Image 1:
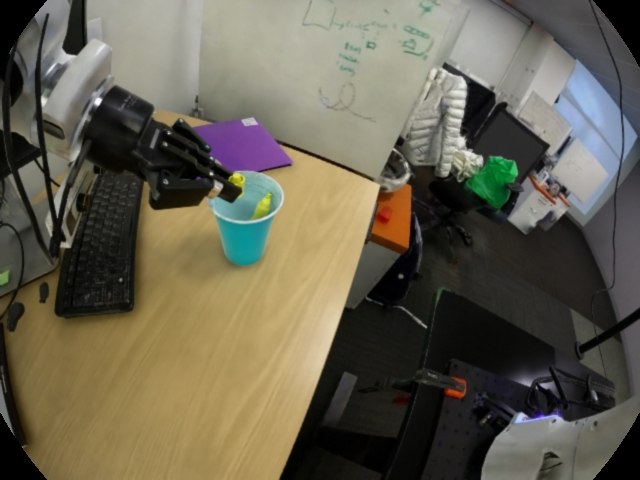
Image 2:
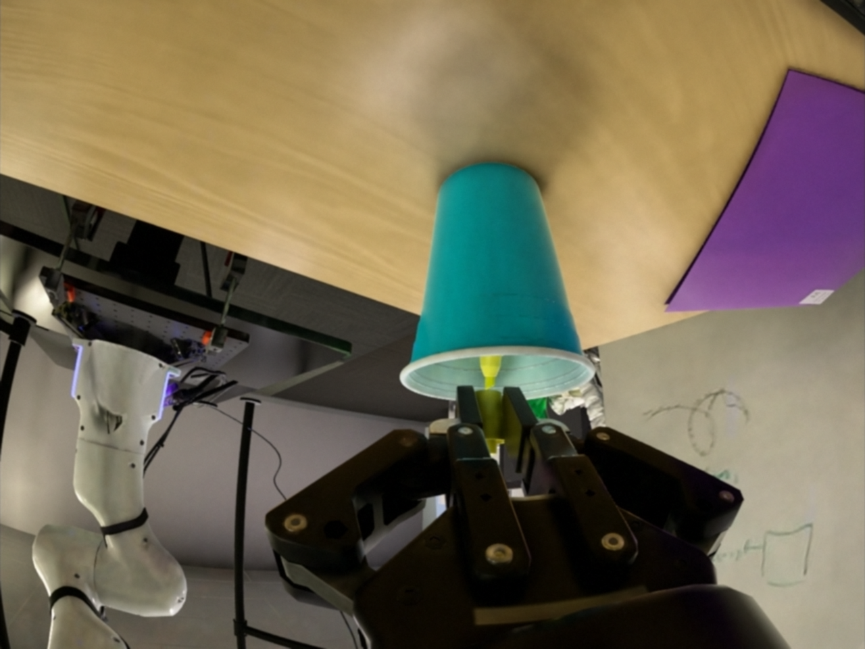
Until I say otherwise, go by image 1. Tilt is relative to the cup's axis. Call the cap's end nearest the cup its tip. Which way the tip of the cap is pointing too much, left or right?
It points too much to the right.
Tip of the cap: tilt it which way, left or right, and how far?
3° to the left
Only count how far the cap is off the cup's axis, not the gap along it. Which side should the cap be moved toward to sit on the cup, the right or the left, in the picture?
right
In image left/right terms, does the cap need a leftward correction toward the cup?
No
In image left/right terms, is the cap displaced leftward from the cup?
Yes
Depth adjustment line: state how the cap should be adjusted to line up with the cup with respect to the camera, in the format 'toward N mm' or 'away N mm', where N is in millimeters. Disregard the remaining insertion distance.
away 9.1 mm
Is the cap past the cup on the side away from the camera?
No
